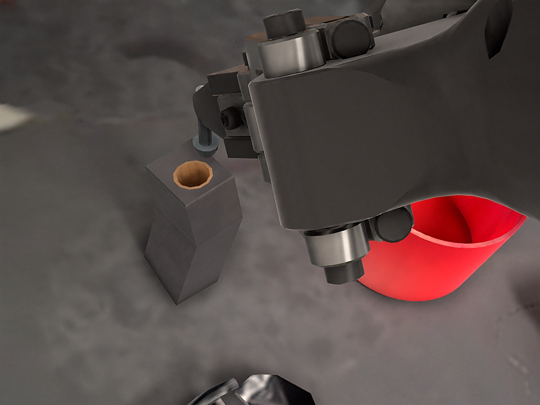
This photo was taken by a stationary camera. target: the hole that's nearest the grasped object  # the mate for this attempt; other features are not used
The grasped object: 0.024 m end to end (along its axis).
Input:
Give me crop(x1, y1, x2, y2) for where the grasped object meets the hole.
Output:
crop(170, 110, 290, 230)
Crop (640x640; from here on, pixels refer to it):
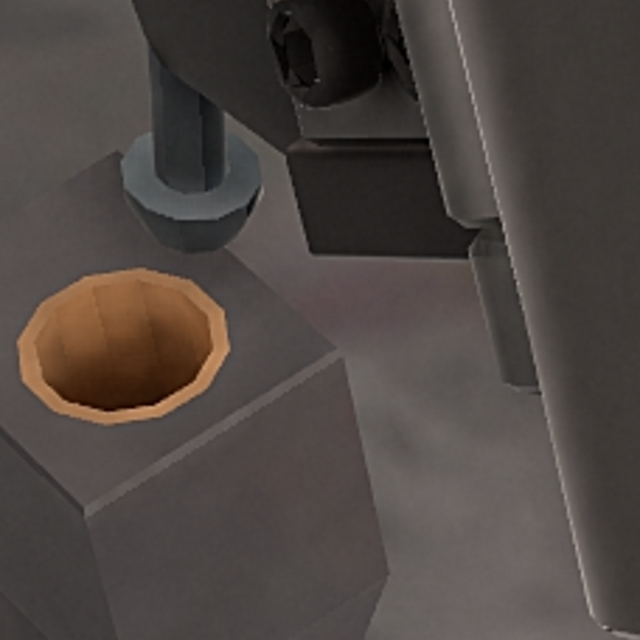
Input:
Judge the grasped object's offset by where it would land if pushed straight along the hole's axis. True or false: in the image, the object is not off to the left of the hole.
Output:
True
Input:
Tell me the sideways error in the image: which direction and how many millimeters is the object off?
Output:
Right, 5.1 mm
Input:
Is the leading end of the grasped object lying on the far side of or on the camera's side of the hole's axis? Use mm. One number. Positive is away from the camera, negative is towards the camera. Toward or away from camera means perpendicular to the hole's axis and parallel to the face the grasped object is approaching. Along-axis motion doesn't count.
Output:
1.4
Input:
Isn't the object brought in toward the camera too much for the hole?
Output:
No
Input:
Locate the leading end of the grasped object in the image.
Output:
(194, 224)
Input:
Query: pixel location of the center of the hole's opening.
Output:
(123, 345)
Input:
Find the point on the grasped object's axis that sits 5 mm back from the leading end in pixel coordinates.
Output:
(190, 154)
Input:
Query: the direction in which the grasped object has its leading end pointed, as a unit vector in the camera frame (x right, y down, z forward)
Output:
[0.00, 0.69, 0.73]
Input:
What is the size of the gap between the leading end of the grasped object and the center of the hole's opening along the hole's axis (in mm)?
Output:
6.0 mm
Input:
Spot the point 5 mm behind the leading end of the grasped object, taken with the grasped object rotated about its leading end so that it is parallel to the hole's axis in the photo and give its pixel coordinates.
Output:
(178, 155)
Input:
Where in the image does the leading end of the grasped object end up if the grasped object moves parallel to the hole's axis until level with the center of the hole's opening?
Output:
(213, 304)
